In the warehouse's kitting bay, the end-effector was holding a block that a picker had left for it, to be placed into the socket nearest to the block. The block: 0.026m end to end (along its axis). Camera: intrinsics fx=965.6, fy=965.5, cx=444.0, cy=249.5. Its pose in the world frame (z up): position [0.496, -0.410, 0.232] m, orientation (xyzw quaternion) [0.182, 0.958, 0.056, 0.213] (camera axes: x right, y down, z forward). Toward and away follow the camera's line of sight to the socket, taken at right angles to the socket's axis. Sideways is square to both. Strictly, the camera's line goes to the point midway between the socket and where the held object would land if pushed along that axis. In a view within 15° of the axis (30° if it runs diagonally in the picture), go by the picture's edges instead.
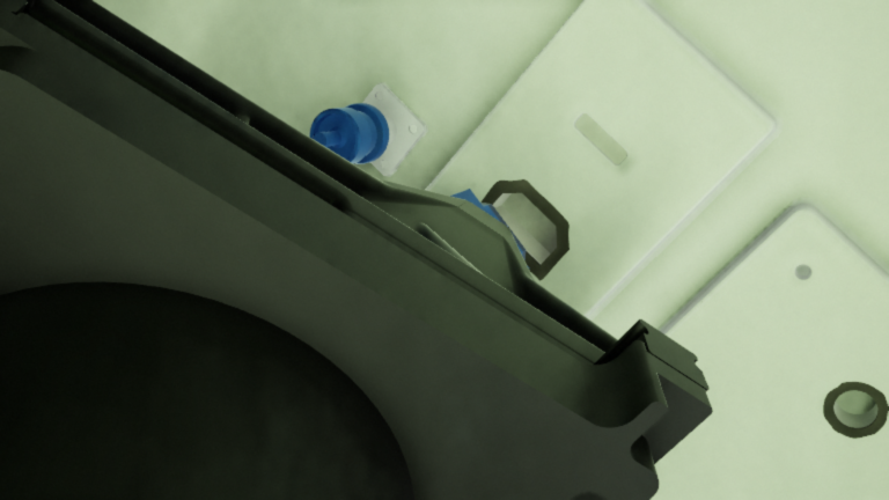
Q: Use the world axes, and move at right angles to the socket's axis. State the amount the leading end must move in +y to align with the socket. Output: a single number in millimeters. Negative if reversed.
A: 0.3
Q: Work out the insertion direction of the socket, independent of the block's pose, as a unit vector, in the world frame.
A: [0.00, 0.00, -1.00]
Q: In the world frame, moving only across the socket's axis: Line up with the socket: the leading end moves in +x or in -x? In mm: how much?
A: -x, 1.9 mm
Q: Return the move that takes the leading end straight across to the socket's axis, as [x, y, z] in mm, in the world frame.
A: [-1.9, 0.3, 0.0]
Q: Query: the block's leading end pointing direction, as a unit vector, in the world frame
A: [0.00, 0.01, -1.00]
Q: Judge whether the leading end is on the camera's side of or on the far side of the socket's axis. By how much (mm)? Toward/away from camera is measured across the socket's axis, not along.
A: Far side, 1.8 mm
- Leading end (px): [495, 237]
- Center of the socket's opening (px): [525, 224]
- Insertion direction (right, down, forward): [0.39, -0.18, 0.90]
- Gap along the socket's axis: 15.9 mm
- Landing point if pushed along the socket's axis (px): [518, 225]
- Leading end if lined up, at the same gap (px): [503, 235]
